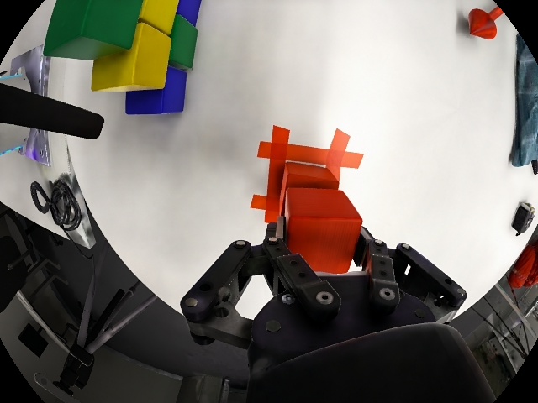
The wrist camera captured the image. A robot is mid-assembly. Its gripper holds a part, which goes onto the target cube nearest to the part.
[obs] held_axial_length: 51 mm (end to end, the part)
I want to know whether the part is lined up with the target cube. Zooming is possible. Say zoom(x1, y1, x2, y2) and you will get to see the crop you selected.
zoom(250, 160, 380, 290)
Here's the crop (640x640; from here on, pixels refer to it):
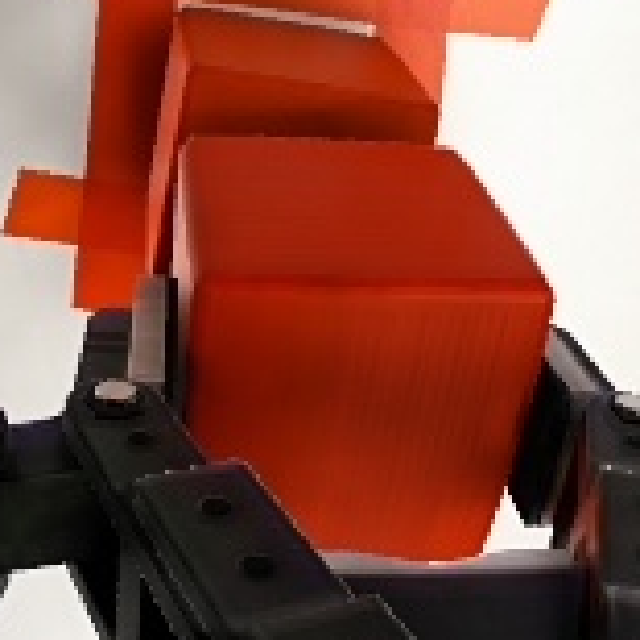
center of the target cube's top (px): [293, 209]
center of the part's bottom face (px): [310, 267]
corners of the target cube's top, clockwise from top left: [187, 64], [446, 107], [382, 335], [145, 304]
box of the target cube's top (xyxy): [145, 64, 446, 335]
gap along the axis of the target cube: 13 mm
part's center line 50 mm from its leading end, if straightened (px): [356, 438]
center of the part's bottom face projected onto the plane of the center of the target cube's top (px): [301, 234]
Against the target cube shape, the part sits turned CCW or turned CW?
CCW
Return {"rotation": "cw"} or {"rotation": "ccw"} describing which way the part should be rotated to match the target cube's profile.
{"rotation": "cw"}
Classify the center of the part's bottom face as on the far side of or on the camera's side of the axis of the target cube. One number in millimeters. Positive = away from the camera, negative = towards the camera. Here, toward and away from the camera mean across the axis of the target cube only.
6
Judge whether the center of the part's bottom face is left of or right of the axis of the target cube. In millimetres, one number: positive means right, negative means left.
0
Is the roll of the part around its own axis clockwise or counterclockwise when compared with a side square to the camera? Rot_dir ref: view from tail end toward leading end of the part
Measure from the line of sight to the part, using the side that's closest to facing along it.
clockwise
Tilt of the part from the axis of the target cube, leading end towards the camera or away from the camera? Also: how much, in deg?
0 degrees
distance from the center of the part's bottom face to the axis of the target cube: 6 mm
